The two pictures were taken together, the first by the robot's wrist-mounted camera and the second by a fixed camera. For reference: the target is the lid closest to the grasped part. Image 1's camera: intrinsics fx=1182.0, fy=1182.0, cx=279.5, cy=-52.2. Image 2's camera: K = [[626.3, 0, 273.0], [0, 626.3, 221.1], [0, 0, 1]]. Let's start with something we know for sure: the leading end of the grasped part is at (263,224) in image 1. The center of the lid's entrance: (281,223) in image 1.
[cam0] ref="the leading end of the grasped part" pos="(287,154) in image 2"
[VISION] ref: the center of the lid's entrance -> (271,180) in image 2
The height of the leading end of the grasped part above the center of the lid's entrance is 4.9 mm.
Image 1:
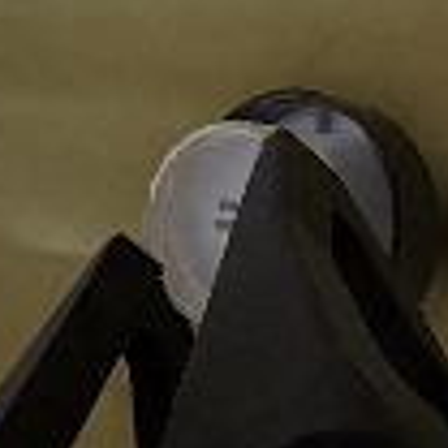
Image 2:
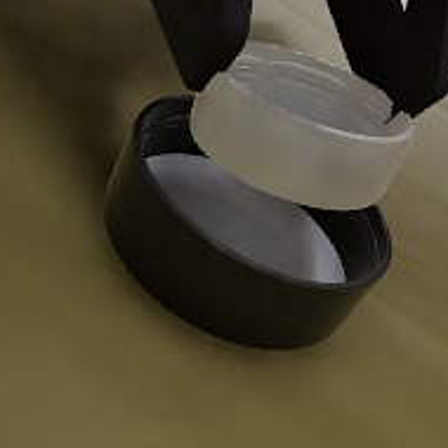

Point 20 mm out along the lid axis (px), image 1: (201,217)
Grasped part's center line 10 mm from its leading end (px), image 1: (232,224)
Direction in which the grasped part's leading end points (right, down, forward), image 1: [0.45, 0.19, 0.87]
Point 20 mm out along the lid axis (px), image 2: (341,68)
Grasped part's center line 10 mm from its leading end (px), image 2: (312,92)
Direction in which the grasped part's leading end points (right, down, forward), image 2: [-0.33, 0.81, 0.49]
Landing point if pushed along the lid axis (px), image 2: (272,179)
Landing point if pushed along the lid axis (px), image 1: (281,225)
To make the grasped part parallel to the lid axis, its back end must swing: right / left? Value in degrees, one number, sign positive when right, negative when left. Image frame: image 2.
9
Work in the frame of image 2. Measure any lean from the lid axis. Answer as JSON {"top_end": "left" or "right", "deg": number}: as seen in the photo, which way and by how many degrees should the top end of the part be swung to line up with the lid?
{"top_end": "right", "deg": 9}
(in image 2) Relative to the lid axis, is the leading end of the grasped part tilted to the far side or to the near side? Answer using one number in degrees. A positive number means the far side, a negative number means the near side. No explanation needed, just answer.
-2
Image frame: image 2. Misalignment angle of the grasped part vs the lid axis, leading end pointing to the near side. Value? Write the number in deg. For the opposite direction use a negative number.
2
